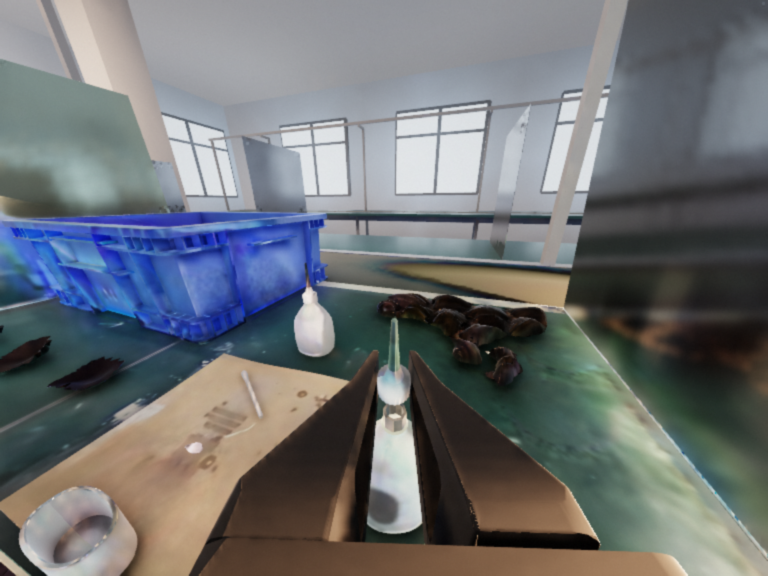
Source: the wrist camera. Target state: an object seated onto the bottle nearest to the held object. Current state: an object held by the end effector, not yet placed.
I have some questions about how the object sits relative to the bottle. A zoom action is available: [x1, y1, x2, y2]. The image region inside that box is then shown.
[280, 250, 470, 440]
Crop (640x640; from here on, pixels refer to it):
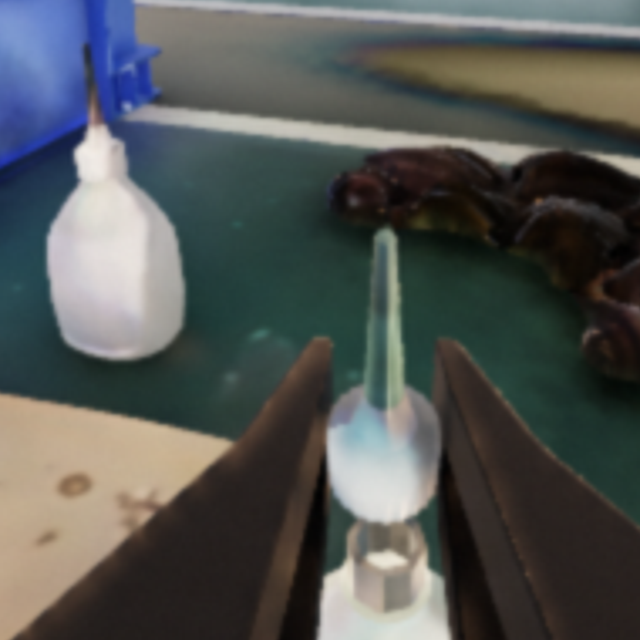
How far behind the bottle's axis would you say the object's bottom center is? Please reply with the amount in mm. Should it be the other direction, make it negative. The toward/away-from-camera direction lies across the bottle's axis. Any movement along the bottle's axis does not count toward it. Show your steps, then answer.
Bottom at [383, 468], bottle at [386, 541]
Gap along the axis ≈ 16.3 mm
Pushed straight on, it lands at [382, 550]
Its miss has a component of 9.5 px toward the viewer
Scale that way ≈ 5.69 px/mm
Offset = 9.5 / 5.69 = 1.7 mm
Answer: -1.7
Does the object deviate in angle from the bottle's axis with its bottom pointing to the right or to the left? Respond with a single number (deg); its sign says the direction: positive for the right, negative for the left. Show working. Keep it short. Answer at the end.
Bottom at [383, 468]
30 mm back along its center line: [383, 335]
If it were straight, that would be at [385, 290]
The difference has a component of 0.7 px to the left
At about 7.97 px/mm, that's 0.7 / 7.97 = 0.1 mm
Its back end leans asin(0.1 / 30) = 0° that way
Answer: 0
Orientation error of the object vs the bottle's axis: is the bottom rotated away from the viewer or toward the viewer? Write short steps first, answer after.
If it were straight, the object would be seen about 45° from end-on
It's seen about 29° from end-on
Its back end leans 45 - 29 = 16° toward the viewer, so its bottom points away from the viewer
Answer: Away
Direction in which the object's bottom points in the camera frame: [0.02, 0.80, 0.60]
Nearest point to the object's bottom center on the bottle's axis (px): [387, 459]
